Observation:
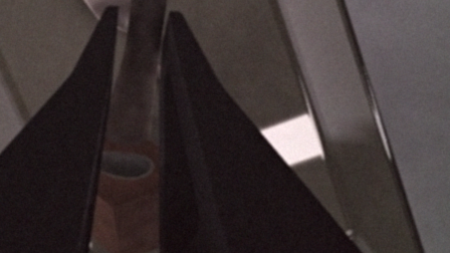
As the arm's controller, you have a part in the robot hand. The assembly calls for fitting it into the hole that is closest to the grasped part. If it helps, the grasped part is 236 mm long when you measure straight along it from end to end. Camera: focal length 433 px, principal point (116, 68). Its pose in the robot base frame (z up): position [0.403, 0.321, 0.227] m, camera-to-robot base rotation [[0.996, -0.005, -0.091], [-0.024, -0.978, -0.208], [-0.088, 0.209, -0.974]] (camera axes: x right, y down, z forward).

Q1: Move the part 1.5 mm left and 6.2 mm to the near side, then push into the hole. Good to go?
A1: No. Tilt the part's back end 7 deg left and 5 deg to the far side, pivoting on its leading end. Then make that move, and push it straight in.
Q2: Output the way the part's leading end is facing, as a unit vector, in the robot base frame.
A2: [-0.13, -0.79, -0.60]
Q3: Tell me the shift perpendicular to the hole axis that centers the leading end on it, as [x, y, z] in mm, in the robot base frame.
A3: [-0.7, -3.4, 5.4]
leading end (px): (124, 143)
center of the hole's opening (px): (122, 164)
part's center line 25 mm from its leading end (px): (128, 105)
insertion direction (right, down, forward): [0.07, 0.71, 0.70]
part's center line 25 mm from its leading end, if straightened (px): (120, 100)
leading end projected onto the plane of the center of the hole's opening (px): (124, 151)
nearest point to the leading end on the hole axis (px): (121, 157)
